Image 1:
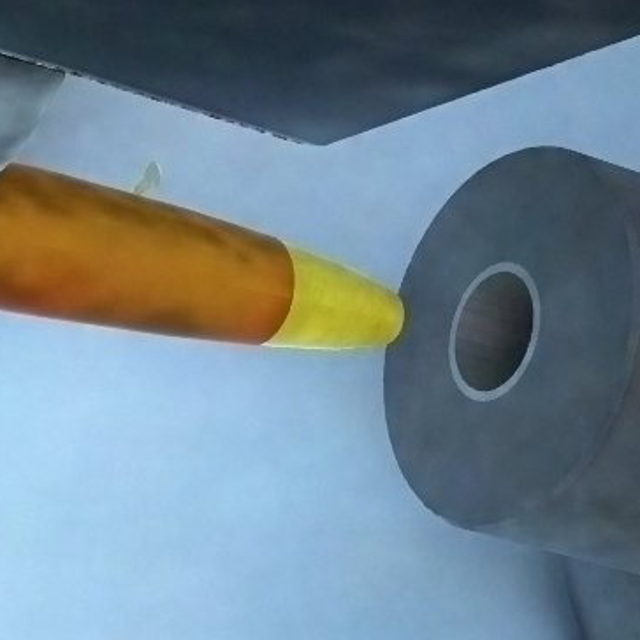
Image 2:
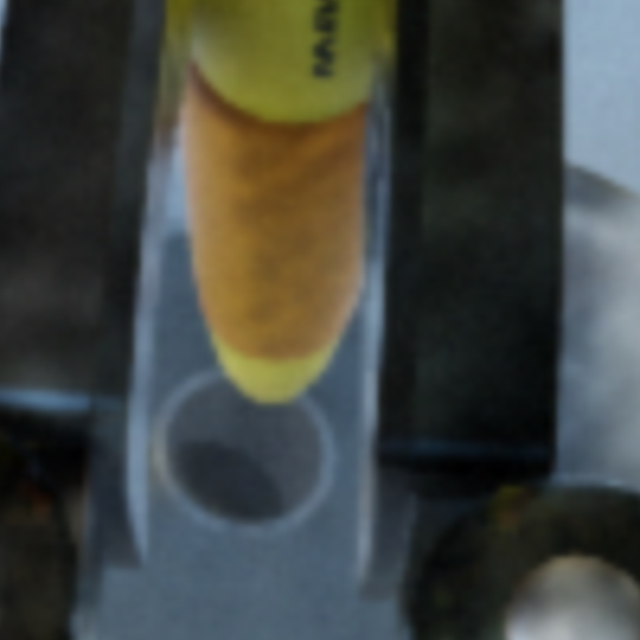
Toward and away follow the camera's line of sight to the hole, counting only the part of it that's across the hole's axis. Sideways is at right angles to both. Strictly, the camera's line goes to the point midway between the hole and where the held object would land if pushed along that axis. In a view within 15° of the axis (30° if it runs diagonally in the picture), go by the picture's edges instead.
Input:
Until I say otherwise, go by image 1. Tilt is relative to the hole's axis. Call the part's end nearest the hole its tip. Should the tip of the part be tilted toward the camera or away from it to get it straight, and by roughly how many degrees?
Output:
Toward the camera, 11.4°
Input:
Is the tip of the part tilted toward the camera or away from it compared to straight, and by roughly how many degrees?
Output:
Away from the camera, 11.4°
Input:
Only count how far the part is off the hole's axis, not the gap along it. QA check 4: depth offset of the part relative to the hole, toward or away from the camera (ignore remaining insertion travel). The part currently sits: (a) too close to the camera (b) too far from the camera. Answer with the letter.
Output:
b
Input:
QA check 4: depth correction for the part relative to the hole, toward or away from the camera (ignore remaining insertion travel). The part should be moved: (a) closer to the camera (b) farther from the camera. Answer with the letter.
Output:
a
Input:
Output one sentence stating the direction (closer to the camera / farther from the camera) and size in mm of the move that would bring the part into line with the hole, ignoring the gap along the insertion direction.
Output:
Move it 0.7 mm closer to the camera.
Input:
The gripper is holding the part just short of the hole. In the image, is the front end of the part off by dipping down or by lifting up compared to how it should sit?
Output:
up
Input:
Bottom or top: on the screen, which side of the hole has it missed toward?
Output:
bottom
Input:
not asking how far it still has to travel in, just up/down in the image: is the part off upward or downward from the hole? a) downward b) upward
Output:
a
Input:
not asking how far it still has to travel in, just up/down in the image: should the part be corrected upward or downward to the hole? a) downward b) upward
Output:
b
